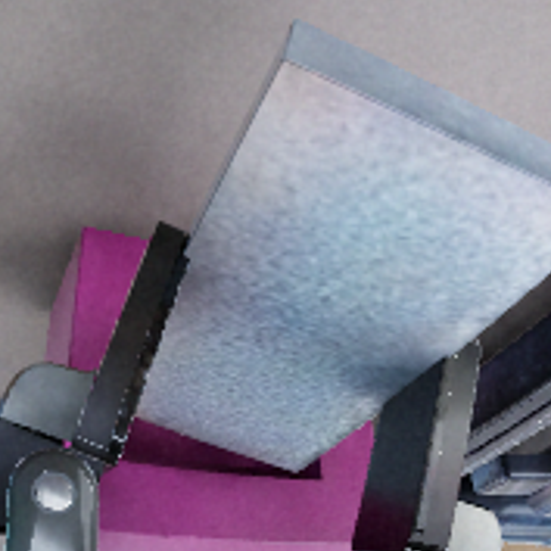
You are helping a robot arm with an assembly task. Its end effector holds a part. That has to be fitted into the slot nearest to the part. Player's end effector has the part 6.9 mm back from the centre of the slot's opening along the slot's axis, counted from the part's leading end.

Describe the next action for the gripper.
Swing the part's back end 3° right and 4° up in the image, pivoting on its leading end. Twist it 14° counterclockwise, as seen from its back end. Move the part 6.2 mm right. Then slide it straight in.
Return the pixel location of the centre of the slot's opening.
(222, 447)
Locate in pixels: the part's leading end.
(207, 427)
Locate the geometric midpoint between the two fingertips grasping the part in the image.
(308, 293)
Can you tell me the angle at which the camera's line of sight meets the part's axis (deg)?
26
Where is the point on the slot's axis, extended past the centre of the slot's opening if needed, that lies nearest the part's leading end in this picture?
(232, 436)
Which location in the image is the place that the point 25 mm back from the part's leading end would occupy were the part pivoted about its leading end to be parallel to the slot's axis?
(249, 381)
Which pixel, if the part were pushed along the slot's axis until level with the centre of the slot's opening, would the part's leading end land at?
(197, 437)
